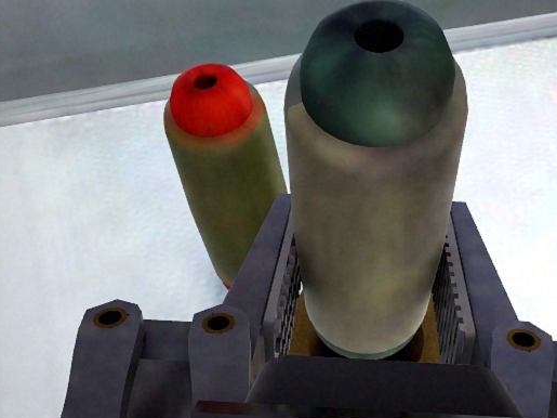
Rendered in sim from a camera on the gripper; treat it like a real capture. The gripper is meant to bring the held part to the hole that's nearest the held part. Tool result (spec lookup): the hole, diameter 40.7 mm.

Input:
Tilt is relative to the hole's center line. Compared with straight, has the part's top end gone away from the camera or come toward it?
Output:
Toward

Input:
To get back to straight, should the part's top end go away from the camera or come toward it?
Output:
Away

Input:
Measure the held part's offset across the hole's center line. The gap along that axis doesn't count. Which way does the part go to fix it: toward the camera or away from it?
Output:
Toward the camera, 4.2 mm.

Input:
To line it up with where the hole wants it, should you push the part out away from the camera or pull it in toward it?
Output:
Pull in

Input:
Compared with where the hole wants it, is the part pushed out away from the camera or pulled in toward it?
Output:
Pushed out
